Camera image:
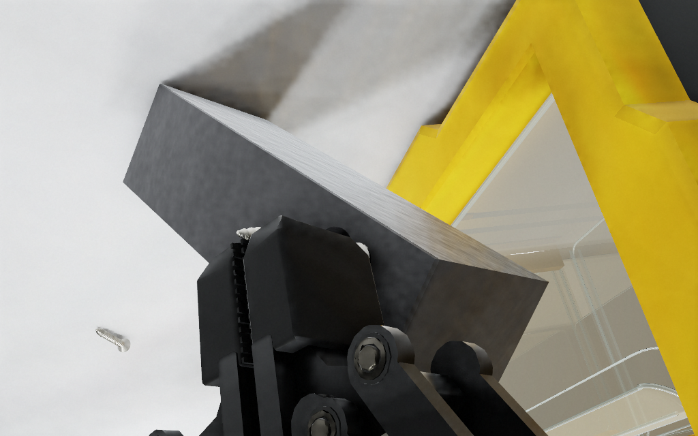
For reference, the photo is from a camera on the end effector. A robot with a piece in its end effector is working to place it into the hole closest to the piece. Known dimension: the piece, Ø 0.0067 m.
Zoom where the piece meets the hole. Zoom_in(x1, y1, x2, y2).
zoom_in(160, 140, 430, 410)
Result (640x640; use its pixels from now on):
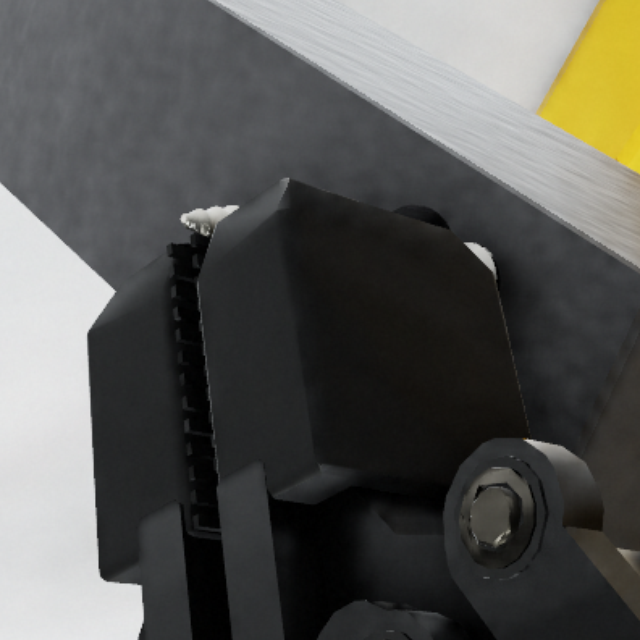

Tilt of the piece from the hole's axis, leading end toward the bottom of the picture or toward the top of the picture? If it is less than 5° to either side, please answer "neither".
neither

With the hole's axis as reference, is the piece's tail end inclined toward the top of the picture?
yes

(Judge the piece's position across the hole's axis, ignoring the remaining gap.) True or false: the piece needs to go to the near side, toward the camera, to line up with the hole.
False

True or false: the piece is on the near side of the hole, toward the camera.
True

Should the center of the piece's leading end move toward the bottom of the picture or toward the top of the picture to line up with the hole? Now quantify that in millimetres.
up, 0.4 mm

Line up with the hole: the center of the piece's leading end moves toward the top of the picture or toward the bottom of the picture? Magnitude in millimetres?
up, 0.4 mm
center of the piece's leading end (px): (465, 290)
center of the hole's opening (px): (407, 273)
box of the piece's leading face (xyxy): [430, 243, 501, 336]
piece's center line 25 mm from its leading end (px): (188, 219)
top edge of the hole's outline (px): (419, 204)
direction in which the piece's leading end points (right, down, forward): [0.67, 0.21, 0.71]
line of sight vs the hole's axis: 46°
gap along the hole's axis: 0.3 mm
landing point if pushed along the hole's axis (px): (468, 290)
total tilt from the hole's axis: 3°
